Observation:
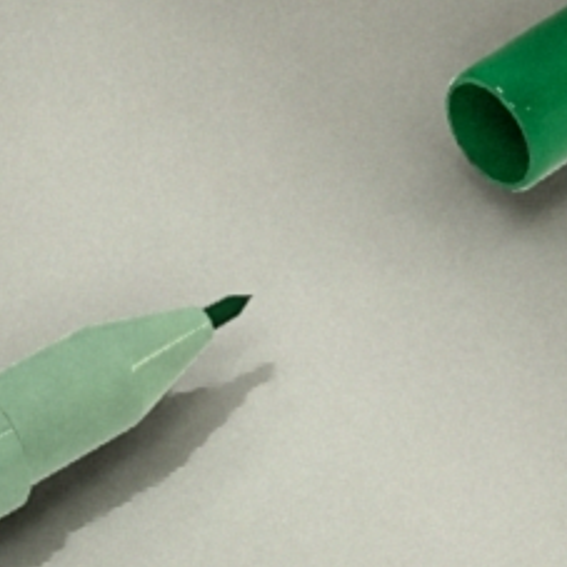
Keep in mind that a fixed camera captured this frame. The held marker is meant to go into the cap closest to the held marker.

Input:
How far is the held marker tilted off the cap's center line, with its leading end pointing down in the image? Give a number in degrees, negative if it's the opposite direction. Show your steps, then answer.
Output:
Leading end at [253, 294]
20 mm back along its center line: [42, 412]
If it were straight, that would be at [50, 427]
The difference has a component of 16.8 px up in the image
At about 13.69 px/mm, that's 16.8 / 13.69 = 1.2 mm
Its tail end leans asin(1.2 / 20) = 3° that way, so its leading end points down in the image
Answer: 3
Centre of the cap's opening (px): [489, 133]
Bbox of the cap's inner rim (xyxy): [449, 83, 528, 183]
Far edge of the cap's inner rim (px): [464, 149]
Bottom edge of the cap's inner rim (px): [520, 181]
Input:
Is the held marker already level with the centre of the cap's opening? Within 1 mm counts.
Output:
No
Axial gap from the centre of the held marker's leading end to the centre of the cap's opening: 24.9 mm
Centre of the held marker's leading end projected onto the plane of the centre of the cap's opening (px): [488, 140]
